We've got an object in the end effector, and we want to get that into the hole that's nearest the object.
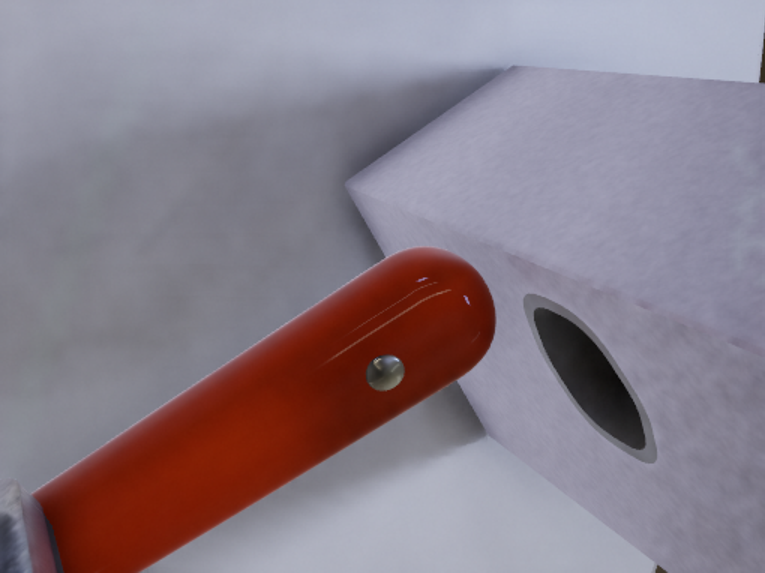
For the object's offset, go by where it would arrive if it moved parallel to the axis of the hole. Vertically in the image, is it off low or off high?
High

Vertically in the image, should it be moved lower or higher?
Lower

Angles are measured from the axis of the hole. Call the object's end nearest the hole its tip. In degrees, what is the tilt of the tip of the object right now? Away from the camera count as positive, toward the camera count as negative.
-10°

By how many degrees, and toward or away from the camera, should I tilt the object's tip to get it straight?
10 degrees, away from the camera.

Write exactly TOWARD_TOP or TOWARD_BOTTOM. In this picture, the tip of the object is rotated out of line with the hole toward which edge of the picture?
TOWARD_BOTTOM

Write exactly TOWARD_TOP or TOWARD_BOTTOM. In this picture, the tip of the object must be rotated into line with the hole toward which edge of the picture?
TOWARD_TOP

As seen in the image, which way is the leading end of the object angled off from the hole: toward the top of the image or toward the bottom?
bottom

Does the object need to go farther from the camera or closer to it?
Farther from the camera, by 8.3 mm.

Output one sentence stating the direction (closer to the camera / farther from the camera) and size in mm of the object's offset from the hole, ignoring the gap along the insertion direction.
The object is 8.3 mm closer to the camera.

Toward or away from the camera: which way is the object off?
Toward the camera
